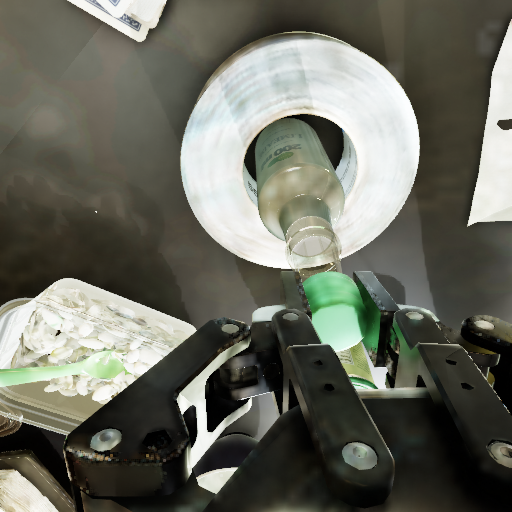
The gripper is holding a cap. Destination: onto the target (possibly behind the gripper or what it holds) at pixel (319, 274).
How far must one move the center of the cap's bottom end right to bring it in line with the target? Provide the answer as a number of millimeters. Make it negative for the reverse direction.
-1

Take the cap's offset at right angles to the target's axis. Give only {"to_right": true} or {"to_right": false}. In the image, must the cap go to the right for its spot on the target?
{"to_right": false}

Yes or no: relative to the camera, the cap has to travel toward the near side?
Yes

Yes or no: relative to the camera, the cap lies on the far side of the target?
Yes

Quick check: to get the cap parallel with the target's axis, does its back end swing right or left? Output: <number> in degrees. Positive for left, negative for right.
1

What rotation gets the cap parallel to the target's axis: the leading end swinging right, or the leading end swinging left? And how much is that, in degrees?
1° right

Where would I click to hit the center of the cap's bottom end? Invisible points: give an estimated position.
(326, 297)

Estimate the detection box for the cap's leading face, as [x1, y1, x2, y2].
[295, 271, 358, 321]

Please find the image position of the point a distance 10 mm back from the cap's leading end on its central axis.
(331, 313)

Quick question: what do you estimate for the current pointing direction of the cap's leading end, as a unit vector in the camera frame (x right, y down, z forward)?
[-0.03, -0.53, 0.85]

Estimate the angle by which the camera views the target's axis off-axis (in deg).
37

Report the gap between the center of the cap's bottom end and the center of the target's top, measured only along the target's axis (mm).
11

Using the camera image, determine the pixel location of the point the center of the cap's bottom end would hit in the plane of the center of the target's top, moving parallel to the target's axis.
(322, 280)

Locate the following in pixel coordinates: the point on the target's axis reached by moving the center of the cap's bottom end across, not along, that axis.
(323, 291)
